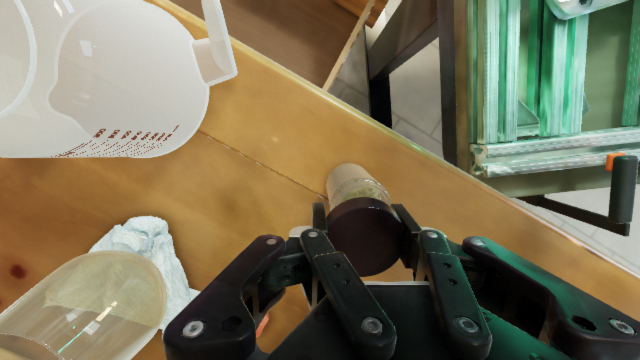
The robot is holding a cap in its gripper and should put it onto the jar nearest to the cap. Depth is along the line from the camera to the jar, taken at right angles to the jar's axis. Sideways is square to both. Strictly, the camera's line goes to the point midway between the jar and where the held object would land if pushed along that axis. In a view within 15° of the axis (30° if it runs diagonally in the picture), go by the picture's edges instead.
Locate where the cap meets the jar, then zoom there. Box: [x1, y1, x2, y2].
[300, 150, 450, 300]
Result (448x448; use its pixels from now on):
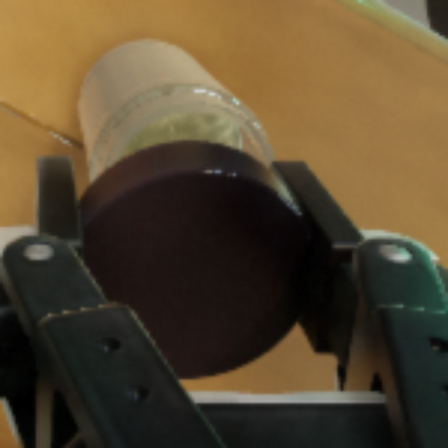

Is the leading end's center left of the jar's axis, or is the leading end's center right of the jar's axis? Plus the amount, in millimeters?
left, 6 mm

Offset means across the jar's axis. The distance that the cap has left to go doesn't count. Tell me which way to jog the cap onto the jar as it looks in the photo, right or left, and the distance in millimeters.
Right, 6 millimeters

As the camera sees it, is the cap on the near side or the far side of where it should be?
the far side

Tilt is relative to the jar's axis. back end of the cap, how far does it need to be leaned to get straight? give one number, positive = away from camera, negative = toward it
-9.9°

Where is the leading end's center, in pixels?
(181, 244)

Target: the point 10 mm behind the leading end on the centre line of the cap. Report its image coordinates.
(190, 275)

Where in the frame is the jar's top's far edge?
(227, 267)

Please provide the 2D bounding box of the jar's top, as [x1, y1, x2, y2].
[102, 103, 280, 273]

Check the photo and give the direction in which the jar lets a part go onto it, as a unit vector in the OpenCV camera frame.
[-0.02, -0.19, 0.98]

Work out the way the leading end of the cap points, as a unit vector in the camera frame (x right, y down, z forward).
[-0.03, -0.37, 0.93]

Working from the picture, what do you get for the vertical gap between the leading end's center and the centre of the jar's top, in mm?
20 mm

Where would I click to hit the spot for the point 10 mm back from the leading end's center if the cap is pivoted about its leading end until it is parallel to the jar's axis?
(190, 266)
